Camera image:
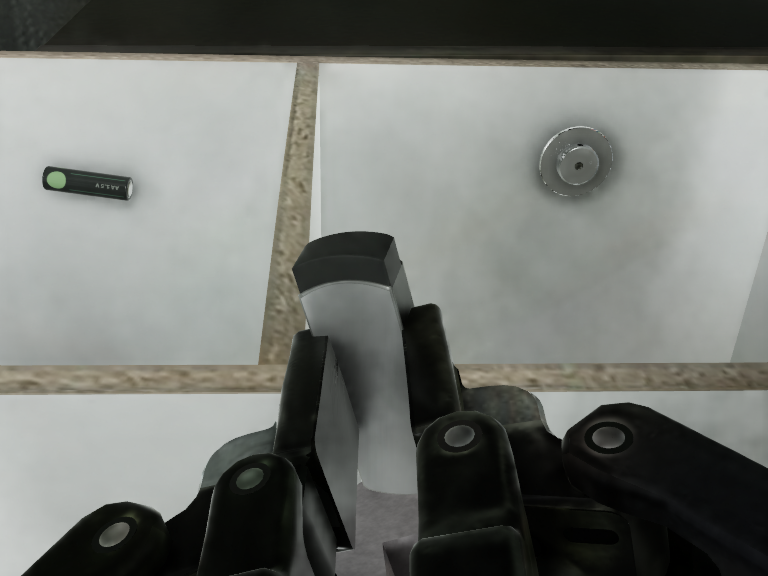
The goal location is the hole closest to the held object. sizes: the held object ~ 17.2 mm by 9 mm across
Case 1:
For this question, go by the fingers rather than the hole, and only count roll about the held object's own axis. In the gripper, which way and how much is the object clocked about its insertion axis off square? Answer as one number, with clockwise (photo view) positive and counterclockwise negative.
14°
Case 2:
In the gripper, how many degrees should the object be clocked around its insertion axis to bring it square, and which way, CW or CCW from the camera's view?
14° CCW
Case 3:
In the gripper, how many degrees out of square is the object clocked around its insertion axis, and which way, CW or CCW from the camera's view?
14° CW
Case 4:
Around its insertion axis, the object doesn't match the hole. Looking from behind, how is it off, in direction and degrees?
Clockwise by 19°
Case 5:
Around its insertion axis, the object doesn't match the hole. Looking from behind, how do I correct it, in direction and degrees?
Counter-clockwise by 19°
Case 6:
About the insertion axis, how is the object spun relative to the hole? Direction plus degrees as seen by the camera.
CW 19°
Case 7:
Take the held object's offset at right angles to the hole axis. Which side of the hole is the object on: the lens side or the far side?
the lens side
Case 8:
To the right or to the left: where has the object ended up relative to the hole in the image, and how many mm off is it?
To the right, 1.5 mm
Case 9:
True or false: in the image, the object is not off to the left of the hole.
True
